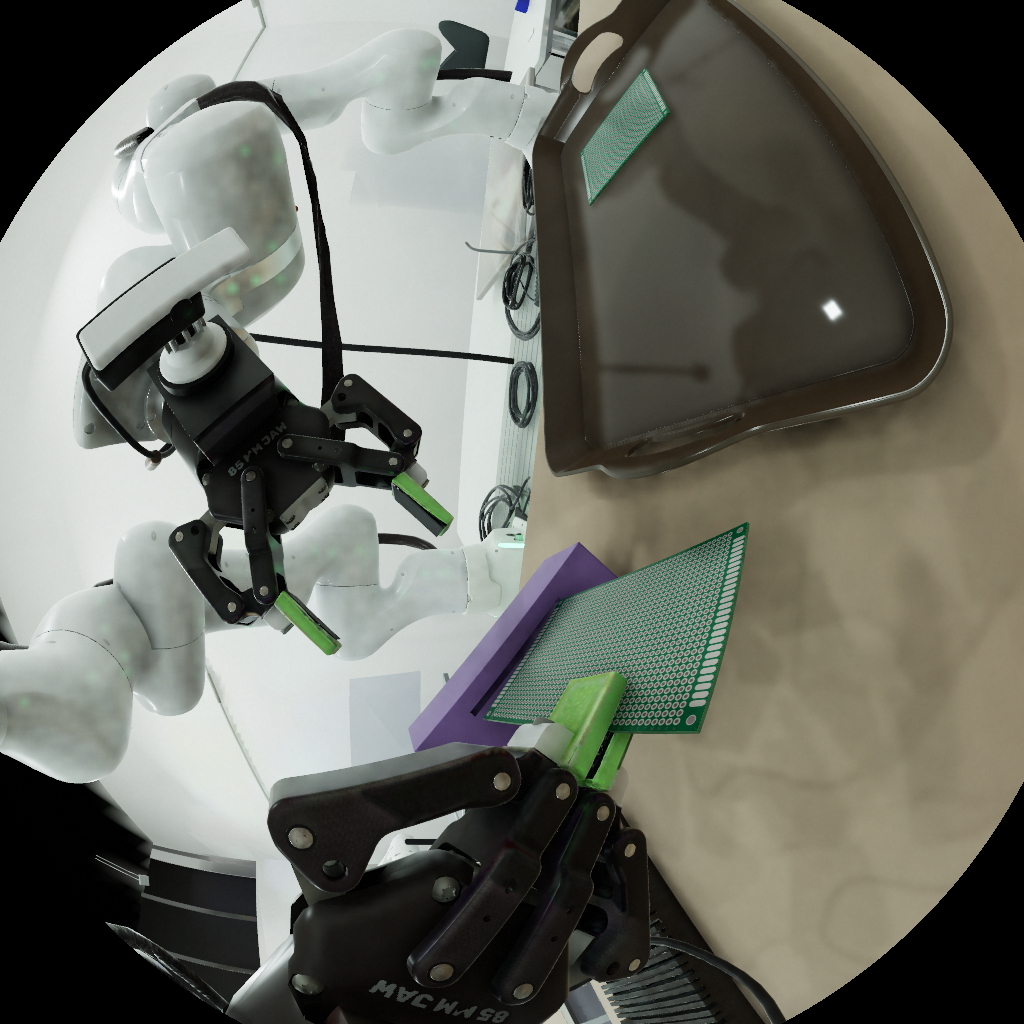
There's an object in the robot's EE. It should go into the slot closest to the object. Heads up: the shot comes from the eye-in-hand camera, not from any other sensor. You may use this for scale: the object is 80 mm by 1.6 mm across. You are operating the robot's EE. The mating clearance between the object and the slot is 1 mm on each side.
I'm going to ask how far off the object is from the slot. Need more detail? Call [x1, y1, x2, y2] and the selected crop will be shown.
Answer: [410, 490, 790, 870]
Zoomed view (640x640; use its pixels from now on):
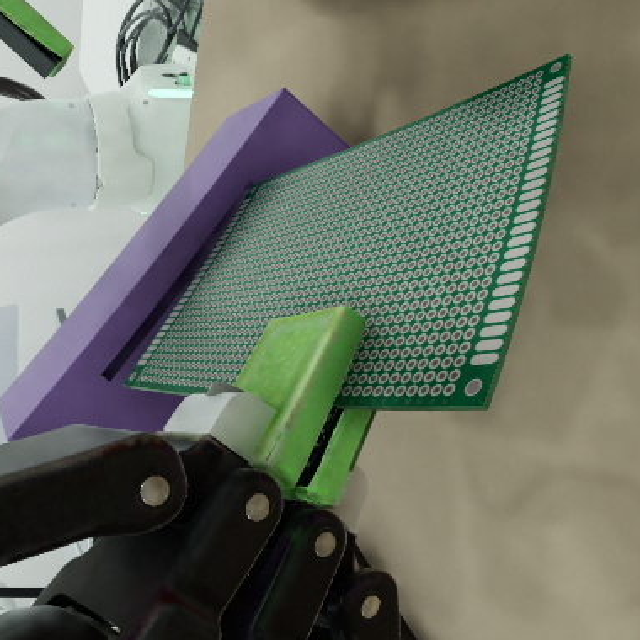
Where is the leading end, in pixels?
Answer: (194, 280)
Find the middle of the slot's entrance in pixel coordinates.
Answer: (183, 279)
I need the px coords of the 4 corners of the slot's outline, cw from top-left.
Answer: (249, 180), (257, 186), (109, 382), (100, 375)
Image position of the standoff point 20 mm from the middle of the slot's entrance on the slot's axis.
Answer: (204, 281)
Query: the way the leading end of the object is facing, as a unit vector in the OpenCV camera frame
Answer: [-0.48, 0.39, 0.79]
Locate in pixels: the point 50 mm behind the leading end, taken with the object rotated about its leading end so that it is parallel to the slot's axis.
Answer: (264, 286)
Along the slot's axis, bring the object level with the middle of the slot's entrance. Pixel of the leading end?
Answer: (182, 279)
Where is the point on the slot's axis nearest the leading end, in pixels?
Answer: (195, 280)
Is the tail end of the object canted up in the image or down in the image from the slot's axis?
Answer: Up
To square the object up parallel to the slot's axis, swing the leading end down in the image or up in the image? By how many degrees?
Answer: Up, 8°
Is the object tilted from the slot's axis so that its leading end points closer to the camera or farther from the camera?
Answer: Closer
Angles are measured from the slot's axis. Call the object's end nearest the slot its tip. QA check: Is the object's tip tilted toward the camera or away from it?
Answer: The tip is tilted 11° toward the camera.
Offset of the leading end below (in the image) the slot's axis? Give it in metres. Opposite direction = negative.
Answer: 0.0000
